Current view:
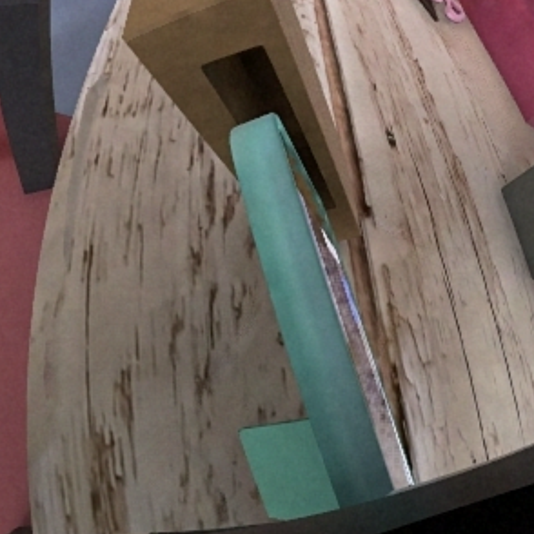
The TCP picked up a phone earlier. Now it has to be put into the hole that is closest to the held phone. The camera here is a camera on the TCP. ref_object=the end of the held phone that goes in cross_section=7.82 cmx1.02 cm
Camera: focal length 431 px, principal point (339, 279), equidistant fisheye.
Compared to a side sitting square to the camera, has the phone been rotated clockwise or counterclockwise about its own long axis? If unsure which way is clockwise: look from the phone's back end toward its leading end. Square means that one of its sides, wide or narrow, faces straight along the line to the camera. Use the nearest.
counterclockwise
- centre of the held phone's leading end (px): (286, 169)
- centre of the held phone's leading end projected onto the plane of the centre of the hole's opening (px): (283, 153)
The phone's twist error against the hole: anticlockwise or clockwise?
The twist error is clockwise.
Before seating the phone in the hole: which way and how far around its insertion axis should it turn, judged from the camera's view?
counterclockwise 2°
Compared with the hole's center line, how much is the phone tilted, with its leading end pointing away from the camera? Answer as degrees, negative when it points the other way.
-7
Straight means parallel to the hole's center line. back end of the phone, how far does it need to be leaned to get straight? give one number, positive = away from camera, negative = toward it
-7°
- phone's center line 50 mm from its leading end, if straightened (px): (311, 345)
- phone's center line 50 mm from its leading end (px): (340, 341)
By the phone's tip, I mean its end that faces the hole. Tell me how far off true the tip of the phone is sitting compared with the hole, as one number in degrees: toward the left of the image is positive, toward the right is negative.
8°
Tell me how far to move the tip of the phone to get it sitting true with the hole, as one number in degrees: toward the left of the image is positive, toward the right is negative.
-8°
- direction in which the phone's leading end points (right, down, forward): [-0.30, -0.94, 0.16]
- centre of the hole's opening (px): (285, 153)
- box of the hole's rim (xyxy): [198, 44, 337, 216]
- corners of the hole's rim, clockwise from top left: (198, 66), (262, 44), (337, 207), (298, 216)
